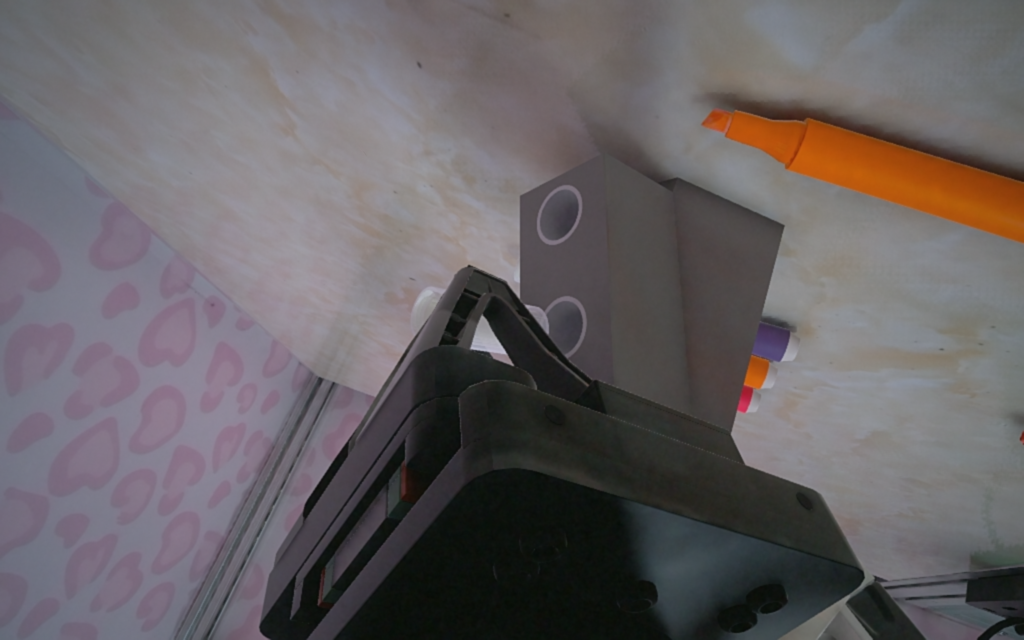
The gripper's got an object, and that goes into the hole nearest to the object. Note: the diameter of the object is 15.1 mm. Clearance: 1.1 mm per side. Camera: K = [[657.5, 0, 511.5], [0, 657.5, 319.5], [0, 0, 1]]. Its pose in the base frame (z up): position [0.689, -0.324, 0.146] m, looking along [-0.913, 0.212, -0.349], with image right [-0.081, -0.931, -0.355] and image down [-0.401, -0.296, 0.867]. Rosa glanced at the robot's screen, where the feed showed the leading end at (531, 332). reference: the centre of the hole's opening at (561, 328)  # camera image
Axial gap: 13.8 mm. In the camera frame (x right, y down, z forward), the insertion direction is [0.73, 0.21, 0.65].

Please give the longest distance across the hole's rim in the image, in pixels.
56
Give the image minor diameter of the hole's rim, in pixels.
39
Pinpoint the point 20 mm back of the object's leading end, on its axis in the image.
(476, 323)
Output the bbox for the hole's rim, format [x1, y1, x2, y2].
[541, 300, 582, 355]
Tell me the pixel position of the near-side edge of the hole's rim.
(581, 333)
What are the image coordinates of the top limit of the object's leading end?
(537, 306)
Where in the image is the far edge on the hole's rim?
(543, 323)
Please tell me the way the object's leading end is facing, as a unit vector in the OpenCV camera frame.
[0.78, 0.13, 0.62]
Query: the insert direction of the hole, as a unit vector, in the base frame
[-0.74, -0.60, -0.31]
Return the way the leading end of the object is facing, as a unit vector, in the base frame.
[-0.68, -0.63, -0.38]
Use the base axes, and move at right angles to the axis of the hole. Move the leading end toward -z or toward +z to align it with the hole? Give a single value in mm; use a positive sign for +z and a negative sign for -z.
-3.8
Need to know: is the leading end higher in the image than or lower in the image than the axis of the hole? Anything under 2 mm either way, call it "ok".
lower
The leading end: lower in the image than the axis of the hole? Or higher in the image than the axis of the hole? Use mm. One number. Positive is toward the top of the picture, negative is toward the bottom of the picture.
-3.6
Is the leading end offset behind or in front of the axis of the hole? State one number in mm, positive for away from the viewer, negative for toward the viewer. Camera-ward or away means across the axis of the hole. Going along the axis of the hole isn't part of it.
-2.4
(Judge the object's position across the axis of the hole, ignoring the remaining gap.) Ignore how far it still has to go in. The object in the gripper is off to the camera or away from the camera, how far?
To the camera, 2.4 mm.
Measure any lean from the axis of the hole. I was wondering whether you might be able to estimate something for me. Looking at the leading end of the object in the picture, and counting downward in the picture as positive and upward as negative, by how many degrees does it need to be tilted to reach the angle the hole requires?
+5°
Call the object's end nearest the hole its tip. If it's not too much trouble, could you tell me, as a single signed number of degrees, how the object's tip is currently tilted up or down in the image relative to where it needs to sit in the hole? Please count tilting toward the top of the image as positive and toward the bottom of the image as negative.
+5°
